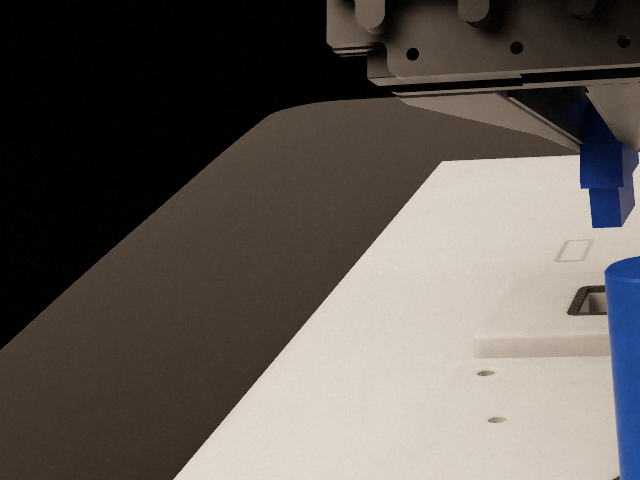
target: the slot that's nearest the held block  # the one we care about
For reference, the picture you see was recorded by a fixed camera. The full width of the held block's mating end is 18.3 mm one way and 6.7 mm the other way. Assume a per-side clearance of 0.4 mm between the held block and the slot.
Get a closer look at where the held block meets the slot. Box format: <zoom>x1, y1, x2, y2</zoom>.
<zoom>310, 90, 640, 420</zoom>
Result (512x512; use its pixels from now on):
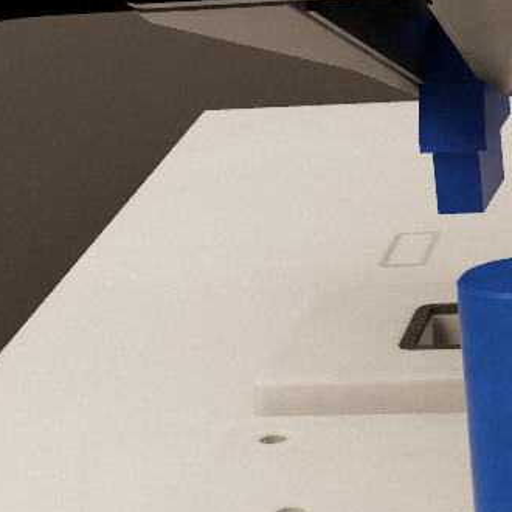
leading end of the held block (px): x=471, y=196
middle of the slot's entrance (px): x=446, y=325
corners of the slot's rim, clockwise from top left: x=430, y=307, x=479, y=306, x=462, y=344, x=412, y=345
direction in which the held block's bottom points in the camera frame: [0.12, 0.96, 0.26]
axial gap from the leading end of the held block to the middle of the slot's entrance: 21.9 mm
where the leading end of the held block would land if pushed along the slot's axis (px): x=482, y=339

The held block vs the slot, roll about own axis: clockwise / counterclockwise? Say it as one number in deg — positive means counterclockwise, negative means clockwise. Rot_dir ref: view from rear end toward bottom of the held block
-3

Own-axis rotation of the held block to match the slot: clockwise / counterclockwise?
counterclockwise

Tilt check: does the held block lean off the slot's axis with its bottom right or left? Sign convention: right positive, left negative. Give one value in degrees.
1

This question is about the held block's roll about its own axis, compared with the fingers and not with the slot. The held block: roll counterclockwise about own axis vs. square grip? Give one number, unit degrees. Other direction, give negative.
-1

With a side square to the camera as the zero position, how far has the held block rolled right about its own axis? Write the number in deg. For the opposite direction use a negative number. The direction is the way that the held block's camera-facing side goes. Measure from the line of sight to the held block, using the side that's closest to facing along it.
-11

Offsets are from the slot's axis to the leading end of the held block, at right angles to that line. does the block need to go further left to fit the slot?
yes

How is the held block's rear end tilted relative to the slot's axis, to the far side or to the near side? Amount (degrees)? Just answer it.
near side, 1 deg

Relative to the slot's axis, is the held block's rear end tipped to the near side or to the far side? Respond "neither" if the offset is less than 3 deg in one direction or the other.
neither

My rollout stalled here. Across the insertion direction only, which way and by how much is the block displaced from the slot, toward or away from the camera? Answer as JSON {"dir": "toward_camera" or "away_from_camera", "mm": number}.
{"dir": "toward_camera", "mm": 8.3}

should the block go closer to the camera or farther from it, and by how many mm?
farther from the camera, 8.3 mm
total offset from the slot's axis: 9.8 mm
